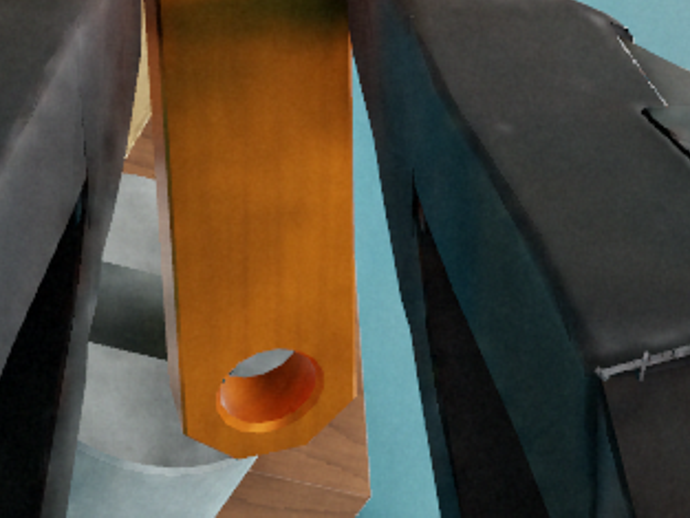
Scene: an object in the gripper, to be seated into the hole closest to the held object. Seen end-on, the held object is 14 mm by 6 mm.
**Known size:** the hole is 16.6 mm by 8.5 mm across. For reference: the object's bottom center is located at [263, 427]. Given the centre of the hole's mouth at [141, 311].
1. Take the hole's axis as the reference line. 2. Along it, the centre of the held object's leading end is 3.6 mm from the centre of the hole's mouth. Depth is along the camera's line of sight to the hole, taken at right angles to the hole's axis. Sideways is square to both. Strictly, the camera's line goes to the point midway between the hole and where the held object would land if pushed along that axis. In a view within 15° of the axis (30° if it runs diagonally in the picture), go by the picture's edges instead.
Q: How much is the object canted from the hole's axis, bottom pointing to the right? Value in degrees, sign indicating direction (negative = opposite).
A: 26
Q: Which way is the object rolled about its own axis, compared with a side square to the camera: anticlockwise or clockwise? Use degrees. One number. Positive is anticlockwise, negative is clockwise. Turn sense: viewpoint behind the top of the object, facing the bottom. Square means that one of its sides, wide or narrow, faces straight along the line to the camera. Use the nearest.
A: 12
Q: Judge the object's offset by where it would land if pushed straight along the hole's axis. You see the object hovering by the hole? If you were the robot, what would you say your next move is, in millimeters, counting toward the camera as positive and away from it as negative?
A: -6 mm
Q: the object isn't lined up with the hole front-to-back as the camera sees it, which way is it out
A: forward, toward the camera
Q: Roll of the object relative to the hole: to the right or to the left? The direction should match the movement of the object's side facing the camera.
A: Right
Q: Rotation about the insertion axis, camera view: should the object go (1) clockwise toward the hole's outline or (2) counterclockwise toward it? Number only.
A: 1
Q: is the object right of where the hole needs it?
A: yes
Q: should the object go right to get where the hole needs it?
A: no
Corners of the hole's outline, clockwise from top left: [51, 247], [232, 293], [232, 376], [45, 331]
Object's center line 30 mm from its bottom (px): [252, 138]
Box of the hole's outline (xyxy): [45, 247, 232, 376]
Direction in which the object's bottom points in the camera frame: [0.01, 0.87, 0.49]
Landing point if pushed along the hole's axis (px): [246, 452]
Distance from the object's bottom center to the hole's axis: 15 mm
